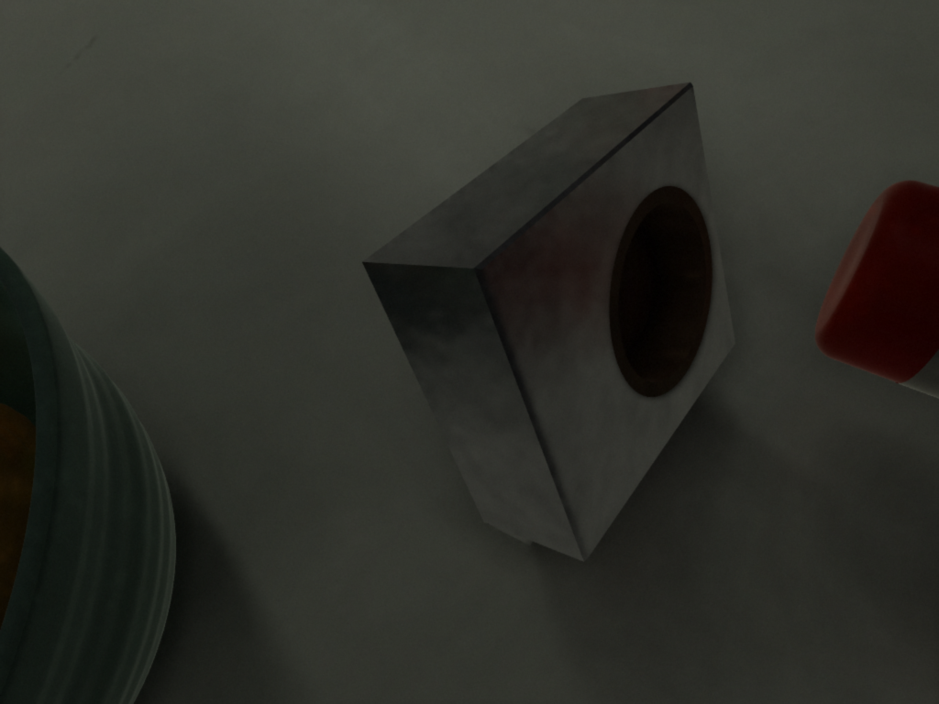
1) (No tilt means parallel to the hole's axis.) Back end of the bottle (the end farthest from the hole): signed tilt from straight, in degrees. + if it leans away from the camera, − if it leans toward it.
22°
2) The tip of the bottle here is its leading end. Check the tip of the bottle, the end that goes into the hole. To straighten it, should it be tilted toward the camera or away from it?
Away from it
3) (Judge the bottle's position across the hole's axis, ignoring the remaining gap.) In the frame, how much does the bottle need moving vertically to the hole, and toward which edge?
6.8 mm, toward the bottom edge
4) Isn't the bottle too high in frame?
Yes
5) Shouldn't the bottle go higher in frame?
No
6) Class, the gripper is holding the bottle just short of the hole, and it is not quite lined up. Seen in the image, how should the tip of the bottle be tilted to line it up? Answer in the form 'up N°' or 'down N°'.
down 17°
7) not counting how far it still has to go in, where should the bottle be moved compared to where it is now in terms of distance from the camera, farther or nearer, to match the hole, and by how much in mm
nearer, 12.8 mm
